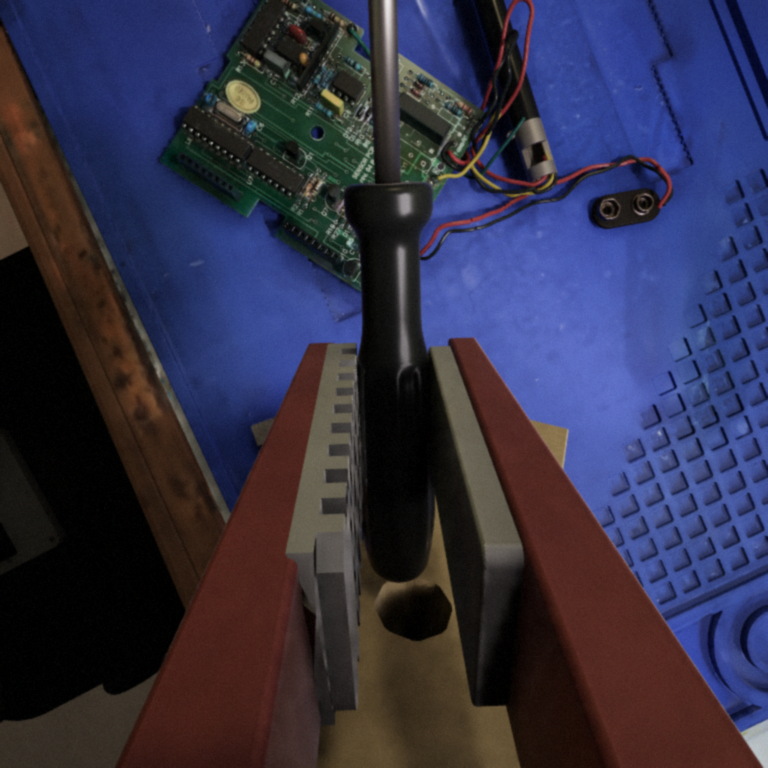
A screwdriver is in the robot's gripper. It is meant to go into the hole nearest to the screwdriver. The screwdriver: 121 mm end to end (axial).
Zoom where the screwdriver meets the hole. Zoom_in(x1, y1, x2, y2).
zoom_in(200, 350, 560, 710)
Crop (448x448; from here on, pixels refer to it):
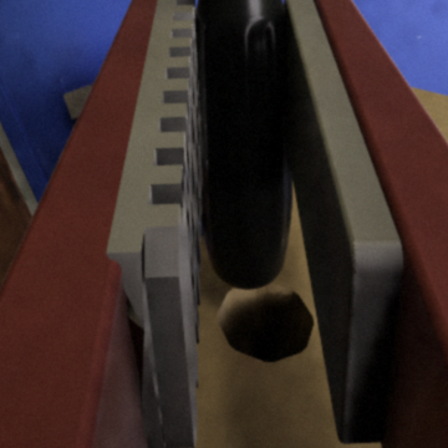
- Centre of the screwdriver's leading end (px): x=247, y=270
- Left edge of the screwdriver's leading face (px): x=212, y=267
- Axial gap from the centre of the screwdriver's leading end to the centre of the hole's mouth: 6.0 mm
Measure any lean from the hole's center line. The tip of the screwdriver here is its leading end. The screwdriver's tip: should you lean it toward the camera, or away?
away
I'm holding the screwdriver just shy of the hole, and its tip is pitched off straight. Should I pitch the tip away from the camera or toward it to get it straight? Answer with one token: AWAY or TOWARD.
AWAY
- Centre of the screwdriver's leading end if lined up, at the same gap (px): x=270, y=286
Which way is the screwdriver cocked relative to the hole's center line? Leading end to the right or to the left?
Right
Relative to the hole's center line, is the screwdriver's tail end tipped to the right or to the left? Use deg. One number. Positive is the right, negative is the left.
-7
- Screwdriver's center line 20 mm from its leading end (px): x=244, y=139
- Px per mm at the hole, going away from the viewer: 6.2
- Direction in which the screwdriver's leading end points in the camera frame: [0.03, 0.92, 0.39]
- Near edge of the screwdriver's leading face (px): x=243, y=297
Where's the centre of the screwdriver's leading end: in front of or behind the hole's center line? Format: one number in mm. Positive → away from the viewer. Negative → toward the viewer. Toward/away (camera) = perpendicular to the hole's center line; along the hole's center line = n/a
2.1
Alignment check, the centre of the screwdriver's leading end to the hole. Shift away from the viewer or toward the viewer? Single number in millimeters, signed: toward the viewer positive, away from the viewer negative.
2.1
